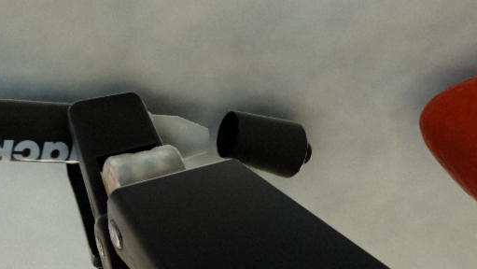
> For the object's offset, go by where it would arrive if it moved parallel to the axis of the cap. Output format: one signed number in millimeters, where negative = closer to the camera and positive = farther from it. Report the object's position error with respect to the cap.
6
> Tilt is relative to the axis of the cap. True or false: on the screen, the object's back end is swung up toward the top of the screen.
False
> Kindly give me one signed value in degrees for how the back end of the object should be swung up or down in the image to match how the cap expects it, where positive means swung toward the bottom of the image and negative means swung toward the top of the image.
-10°
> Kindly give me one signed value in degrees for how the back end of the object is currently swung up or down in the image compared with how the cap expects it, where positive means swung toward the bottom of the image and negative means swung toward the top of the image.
+10°
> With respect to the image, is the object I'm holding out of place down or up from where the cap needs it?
down
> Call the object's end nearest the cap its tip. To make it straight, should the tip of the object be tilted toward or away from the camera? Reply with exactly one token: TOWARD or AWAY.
AWAY
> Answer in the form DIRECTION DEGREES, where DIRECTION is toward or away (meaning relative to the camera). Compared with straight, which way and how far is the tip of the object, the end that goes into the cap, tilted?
toward 6
